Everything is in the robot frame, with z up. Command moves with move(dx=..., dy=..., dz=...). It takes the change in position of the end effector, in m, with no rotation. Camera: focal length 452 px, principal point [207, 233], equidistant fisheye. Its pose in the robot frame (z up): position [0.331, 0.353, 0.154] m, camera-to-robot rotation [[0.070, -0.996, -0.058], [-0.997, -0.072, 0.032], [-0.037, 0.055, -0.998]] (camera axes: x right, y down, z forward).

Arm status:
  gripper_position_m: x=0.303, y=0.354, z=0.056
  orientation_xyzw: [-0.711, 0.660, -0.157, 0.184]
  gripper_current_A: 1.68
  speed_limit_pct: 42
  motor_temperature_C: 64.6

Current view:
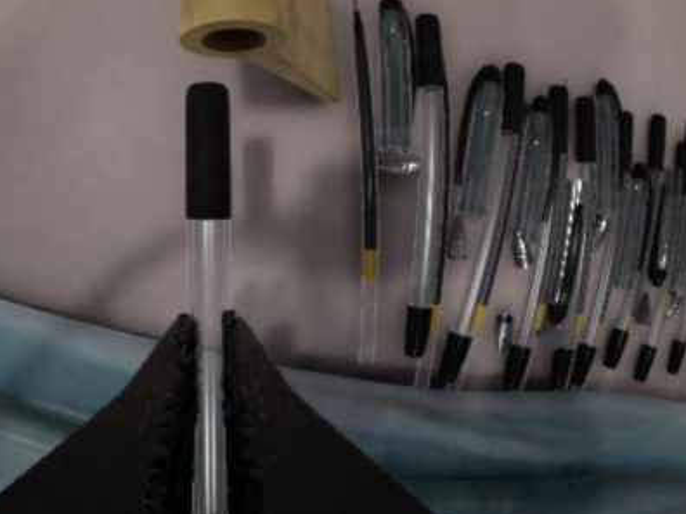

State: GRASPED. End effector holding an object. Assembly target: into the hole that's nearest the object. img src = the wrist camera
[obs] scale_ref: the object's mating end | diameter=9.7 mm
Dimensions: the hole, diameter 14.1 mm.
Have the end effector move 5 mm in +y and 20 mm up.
move(dx=0.000, dy=0.005, dz=0.020)

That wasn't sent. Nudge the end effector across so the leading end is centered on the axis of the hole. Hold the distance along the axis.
move(dx=0.001, dy=-0.006, dz=0.002)
